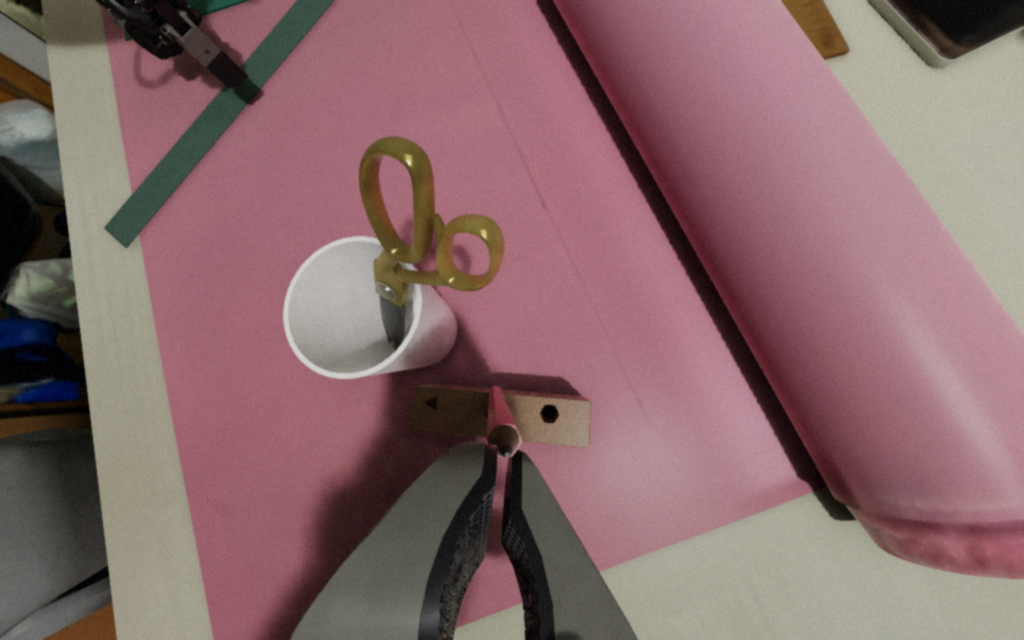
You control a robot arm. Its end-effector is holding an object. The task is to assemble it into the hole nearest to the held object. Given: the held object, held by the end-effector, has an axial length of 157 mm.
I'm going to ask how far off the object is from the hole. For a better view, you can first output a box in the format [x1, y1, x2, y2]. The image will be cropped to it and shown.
[450, 340, 550, 440]
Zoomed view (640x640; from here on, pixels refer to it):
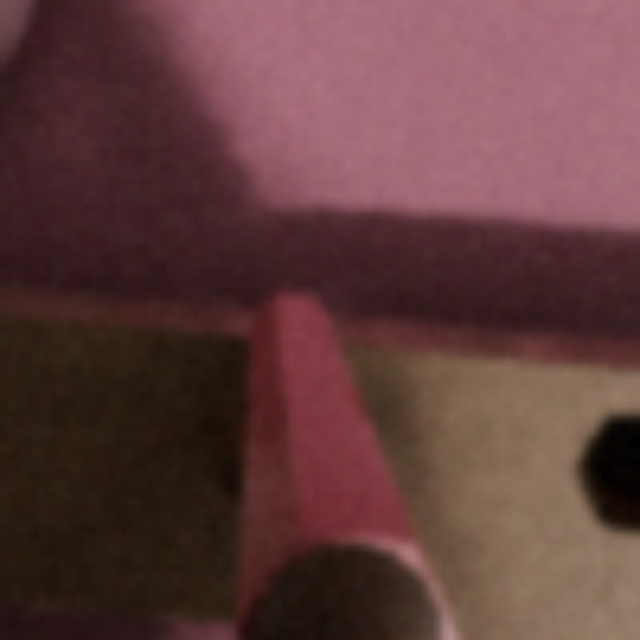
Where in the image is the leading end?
[291, 330]
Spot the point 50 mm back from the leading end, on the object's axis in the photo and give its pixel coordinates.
[300, 379]
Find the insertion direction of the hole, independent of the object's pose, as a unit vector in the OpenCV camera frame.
[0.10, 0.17, 0.98]
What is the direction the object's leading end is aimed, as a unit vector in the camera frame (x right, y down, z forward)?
[-0.07, 0.14, 0.99]
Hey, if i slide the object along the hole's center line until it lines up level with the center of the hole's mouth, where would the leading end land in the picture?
[295, 329]
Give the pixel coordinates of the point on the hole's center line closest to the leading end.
[249, 440]
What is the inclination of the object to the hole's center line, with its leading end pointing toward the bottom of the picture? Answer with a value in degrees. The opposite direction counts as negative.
-2
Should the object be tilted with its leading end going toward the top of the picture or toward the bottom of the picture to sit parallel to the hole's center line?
down
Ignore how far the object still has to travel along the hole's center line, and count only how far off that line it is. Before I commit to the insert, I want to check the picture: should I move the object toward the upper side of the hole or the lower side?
Move it toward the lower side in the picture.
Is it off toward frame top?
Yes
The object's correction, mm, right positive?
-4 mm
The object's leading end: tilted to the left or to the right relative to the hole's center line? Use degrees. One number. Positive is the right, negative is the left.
-10
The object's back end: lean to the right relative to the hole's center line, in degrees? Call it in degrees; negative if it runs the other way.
+10
